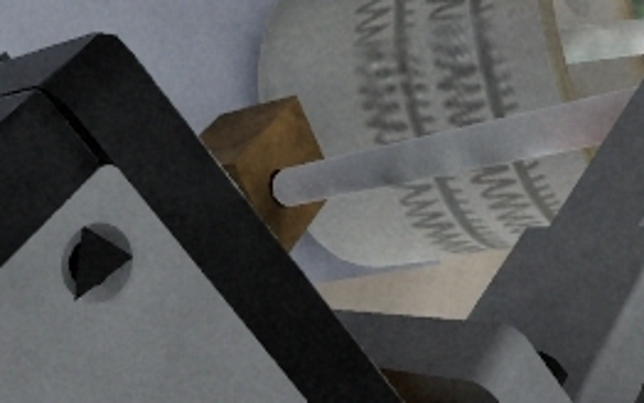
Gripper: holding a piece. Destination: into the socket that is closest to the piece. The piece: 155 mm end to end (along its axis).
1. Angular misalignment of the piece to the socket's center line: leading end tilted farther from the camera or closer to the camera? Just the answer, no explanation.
farther
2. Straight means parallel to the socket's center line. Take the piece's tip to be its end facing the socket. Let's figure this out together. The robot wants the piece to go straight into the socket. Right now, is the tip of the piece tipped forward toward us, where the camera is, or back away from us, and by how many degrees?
Back away from us, 12.9 degrees.
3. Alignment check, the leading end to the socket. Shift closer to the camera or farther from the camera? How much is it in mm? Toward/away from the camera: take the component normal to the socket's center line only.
farther, 3.5 mm
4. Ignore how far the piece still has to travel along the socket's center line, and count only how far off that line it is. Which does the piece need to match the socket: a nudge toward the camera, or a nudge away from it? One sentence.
It needs a nudge away from the camera.
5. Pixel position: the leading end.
(283, 188)
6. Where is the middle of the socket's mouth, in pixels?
(280, 188)
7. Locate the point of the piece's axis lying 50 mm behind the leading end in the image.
(469, 147)
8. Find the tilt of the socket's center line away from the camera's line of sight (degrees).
56.8 deg
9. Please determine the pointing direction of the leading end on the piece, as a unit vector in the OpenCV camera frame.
[-0.72, 0.29, 0.63]
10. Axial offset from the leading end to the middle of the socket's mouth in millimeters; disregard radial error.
3.1 mm
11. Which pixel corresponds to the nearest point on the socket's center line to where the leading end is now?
(291, 186)
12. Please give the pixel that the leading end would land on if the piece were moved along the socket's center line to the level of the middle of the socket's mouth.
(271, 190)
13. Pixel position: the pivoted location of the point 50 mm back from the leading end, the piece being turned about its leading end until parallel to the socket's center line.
(497, 142)
